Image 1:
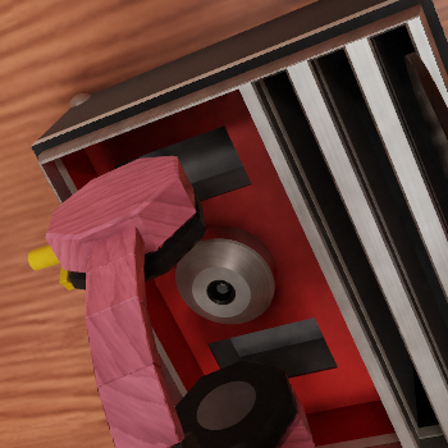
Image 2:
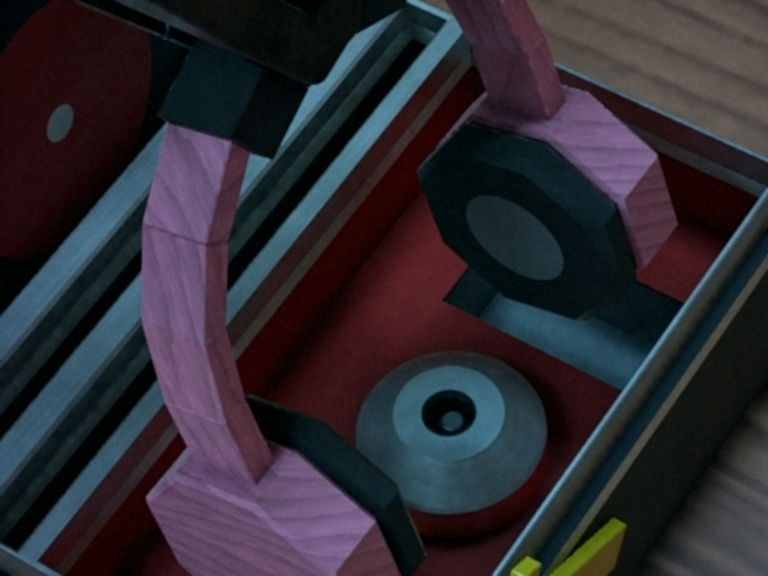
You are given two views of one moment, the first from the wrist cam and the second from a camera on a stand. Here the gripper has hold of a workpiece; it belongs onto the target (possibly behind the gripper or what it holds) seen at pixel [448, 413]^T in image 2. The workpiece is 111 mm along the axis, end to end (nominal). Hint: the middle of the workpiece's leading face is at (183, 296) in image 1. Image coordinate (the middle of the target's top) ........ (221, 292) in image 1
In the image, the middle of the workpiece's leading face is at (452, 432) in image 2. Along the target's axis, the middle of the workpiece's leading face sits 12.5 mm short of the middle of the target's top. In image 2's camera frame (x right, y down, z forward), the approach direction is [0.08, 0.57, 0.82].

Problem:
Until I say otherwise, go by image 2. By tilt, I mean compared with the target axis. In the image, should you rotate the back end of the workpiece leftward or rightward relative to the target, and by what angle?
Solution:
Rightward, 11°
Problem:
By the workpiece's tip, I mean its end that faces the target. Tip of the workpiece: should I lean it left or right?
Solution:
Left.
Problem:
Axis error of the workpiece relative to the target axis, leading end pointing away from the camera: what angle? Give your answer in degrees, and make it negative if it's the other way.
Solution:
-11
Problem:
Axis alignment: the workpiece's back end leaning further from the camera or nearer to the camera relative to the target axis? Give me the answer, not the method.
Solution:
further
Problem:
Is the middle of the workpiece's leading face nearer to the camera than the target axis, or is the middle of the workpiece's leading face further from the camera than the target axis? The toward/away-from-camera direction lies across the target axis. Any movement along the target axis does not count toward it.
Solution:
nearer
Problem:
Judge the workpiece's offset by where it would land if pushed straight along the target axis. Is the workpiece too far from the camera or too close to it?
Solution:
Too close to the camera, by 12 mm.
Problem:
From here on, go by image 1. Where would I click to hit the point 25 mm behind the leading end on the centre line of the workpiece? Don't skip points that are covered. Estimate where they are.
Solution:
(186, 336)
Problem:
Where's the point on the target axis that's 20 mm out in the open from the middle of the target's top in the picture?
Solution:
(211, 325)
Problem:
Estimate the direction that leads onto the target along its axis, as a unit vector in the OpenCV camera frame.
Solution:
[0.24, -0.38, 0.89]
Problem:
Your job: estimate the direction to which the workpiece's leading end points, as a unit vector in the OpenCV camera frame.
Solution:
[-0.01, -0.31, 0.95]
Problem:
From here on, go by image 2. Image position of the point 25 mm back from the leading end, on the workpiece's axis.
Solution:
(416, 345)
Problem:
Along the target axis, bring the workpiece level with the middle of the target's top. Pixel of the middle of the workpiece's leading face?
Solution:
(456, 466)
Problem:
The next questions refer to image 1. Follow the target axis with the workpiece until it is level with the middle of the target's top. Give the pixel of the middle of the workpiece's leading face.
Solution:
(191, 277)
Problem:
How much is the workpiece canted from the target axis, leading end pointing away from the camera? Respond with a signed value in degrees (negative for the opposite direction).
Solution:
9
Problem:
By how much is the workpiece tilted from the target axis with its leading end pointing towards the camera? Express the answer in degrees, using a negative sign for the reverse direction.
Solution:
-9
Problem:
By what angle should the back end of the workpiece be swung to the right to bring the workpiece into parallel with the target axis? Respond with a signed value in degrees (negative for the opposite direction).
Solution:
-13
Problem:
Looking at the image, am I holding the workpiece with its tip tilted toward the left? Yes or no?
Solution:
Yes
